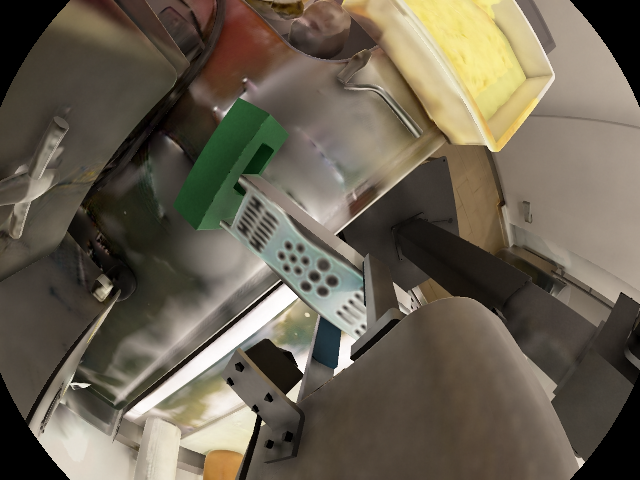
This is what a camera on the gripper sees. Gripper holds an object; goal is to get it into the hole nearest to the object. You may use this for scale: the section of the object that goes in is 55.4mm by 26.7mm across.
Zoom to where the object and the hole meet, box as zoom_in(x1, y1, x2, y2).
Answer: zoom_in(200, 110, 500, 410)
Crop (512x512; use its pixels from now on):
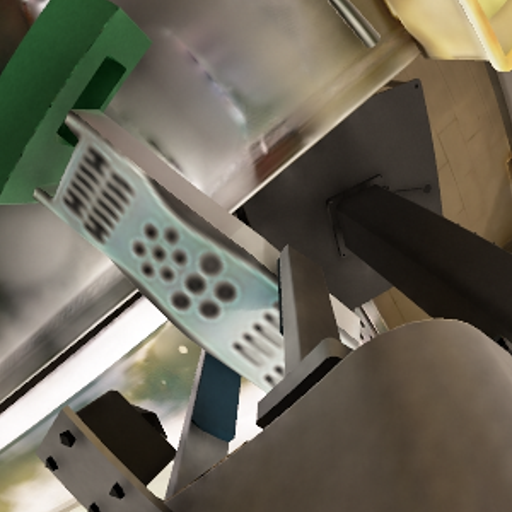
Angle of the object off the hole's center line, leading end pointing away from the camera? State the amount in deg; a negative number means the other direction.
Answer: 0
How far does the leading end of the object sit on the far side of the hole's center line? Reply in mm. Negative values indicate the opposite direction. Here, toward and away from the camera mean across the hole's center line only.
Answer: -6
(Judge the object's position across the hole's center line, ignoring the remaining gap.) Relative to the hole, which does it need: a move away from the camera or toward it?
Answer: away
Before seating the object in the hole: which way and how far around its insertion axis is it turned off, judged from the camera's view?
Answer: counterclockwise 15°
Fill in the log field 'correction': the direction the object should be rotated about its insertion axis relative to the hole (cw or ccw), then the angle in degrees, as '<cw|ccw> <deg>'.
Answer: cw 15
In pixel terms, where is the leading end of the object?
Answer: (63, 153)
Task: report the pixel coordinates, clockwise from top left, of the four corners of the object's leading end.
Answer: (68, 109), (99, 108), (59, 189), (29, 198)
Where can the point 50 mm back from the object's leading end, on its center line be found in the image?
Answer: (131, 211)
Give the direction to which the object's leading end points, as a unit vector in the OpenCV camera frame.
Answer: [-0.77, -0.62, 0.13]
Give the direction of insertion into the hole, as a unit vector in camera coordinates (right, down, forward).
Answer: [-0.79, -0.61, 0.12]
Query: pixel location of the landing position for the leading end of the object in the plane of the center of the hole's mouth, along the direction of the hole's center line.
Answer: (51, 143)
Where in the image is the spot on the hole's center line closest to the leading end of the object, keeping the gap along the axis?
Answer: (102, 112)
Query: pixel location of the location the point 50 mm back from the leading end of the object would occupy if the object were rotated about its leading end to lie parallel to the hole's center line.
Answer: (132, 209)
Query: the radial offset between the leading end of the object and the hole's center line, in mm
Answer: 31 mm
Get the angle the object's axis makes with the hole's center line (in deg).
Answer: 1°
